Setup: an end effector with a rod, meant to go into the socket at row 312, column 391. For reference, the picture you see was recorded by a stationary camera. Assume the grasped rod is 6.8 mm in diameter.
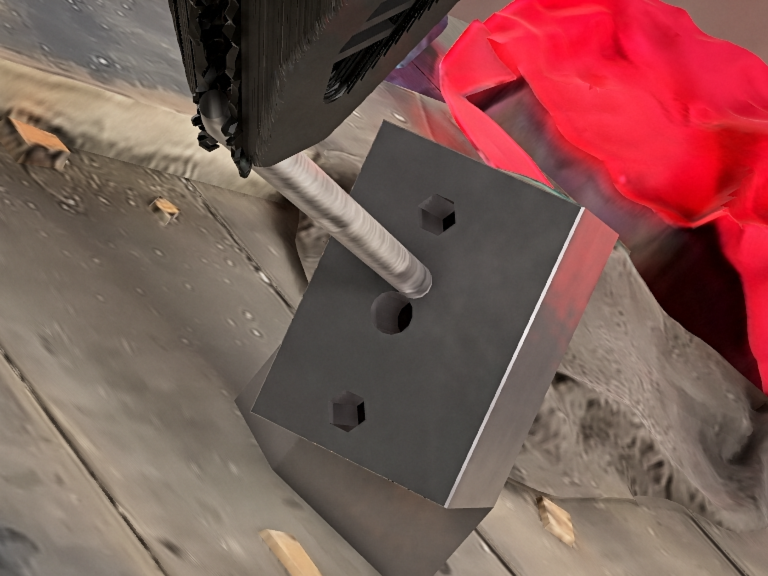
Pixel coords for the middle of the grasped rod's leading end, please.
(414, 280)

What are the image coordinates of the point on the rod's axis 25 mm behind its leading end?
(386, 256)

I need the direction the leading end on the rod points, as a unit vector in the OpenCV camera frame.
[0.21, 0.17, 0.96]

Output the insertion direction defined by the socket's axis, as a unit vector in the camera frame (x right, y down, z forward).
[0.25, 0.09, 0.96]

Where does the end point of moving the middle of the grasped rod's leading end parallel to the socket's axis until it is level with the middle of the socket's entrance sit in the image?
(416, 281)

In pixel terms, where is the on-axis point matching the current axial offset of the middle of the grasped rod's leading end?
(388, 311)

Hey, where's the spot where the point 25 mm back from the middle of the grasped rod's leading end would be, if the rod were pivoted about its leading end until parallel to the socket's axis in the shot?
(380, 267)

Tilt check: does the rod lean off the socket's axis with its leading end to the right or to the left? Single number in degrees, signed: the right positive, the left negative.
-2

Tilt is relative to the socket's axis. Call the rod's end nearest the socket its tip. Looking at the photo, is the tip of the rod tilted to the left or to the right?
To the left.

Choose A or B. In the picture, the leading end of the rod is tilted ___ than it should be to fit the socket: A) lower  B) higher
A

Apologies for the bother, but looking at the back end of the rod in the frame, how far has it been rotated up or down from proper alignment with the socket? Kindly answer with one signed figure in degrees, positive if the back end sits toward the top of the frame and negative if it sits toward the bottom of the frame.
+5°

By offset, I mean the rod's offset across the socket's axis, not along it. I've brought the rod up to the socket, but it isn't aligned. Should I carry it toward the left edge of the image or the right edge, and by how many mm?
The left edge, 5.0 mm

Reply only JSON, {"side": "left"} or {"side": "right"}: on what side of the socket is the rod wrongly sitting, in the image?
{"side": "right"}

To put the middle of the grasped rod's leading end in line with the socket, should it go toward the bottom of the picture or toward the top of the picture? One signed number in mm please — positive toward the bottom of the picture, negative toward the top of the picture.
5.7

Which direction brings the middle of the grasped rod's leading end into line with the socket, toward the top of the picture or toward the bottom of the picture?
Down

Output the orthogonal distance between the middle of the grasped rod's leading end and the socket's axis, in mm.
7.6 mm
